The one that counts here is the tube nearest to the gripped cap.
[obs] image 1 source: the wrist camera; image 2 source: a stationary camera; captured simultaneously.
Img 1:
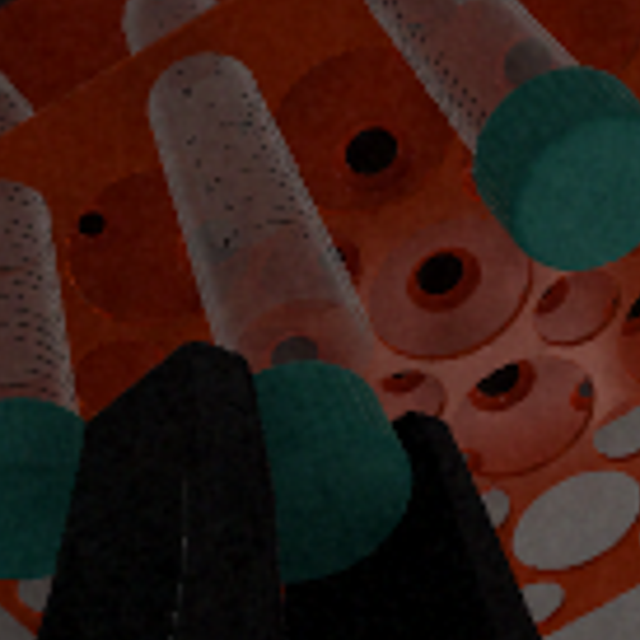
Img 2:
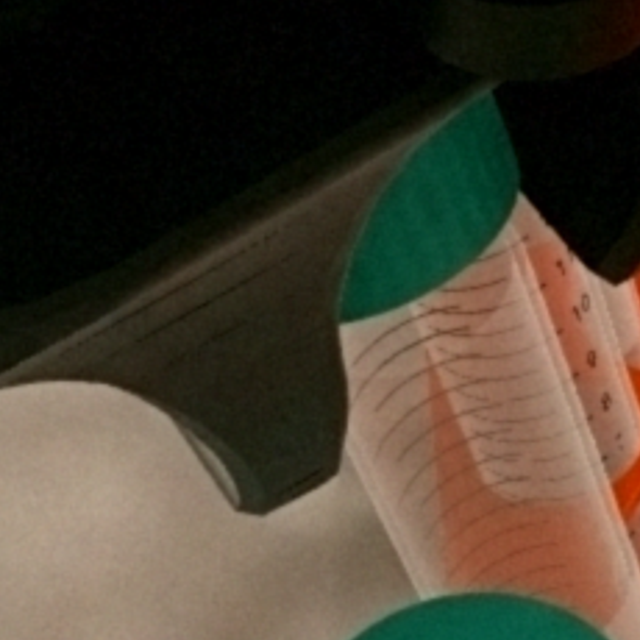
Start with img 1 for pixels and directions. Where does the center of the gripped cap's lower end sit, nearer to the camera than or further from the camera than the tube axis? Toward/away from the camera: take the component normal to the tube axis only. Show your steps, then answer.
Img 1: leading end at (285, 444), tube at (299, 355)
Img 2: leading end at (352, 217), tube at (402, 285)
Let g be the gap along the axis, d the offset away from img 1's camera, and s the offset to the right in img 1
s ≈ -4.6 mm
In img 1 it looks 8.0 mm out along the axis: 0.64 g + 0.77 d + 0.02 s = 8.0
In img 2 it looks 5.3 mm out along the axis: 0.73 g - 0.28 d + 0.63 s = 5.3
Solving: g = 11.6 mm, d = 0.9 mm
Answer: Further
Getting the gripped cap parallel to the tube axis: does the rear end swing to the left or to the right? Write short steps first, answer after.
Leading end at (285, 444)
10 mm back along its center line: (316, 507)
If it were straight, that would be at (307, 511)
The difference has a component of 9.5 px to the right
At about 10.33 px/mm, that's 9.5 / 10.33 = 0.9 mm
Its rear end leans asin(0.9 / 10) = 5° that way, so its leading end points to the left
Answer: Left
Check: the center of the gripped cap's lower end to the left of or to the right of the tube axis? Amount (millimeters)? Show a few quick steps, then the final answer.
Leading end at (285, 444), tube at (299, 355)
Gap along the axis ≈ 11.6 mm
Pushed straight on, it lands at (261, 375)
Its miss has a component of 42.6 px to the left
Scale that way ≈ 9.18 px/mm
Offset = 42.6 / 9.18 = 4.6 mm
Answer: Left, 4.6 mm
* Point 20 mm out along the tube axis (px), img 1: (347, 478)
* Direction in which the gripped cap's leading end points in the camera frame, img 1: [-0.30, -0.52, 0.80]
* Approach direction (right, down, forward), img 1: [-0.21, -0.54, 0.81]
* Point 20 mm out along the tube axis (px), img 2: (312, 74)
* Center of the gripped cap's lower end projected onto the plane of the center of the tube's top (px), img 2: (403, 334)
